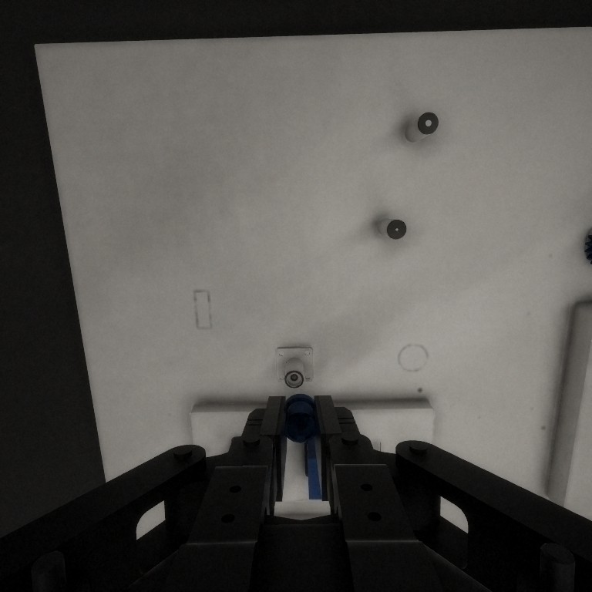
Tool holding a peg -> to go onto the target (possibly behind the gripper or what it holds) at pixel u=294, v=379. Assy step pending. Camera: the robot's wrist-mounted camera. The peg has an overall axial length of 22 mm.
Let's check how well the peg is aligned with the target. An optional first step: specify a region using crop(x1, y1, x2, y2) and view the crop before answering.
crop(260, 360, 370, 470)
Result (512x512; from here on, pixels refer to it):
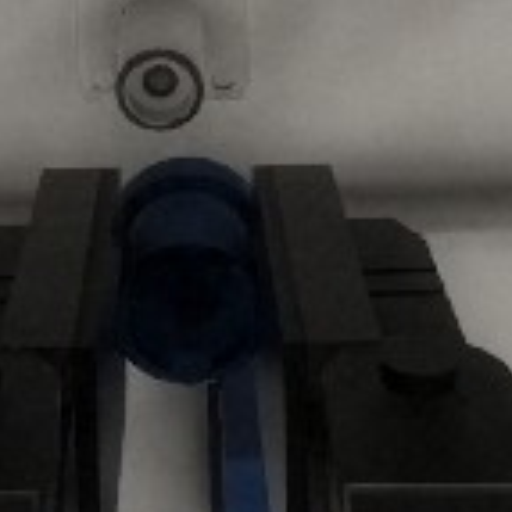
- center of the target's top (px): [159, 92]
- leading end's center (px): [187, 225]
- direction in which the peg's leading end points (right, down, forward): [0.00, -0.22, 0.98]
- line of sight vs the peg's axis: 29°
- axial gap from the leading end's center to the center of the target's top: 7.2 mm
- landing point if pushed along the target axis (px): [187, 185]
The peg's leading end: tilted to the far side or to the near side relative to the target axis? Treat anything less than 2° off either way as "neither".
neither
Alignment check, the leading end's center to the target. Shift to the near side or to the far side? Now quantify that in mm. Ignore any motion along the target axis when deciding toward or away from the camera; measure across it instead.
9.7 mm to the near side
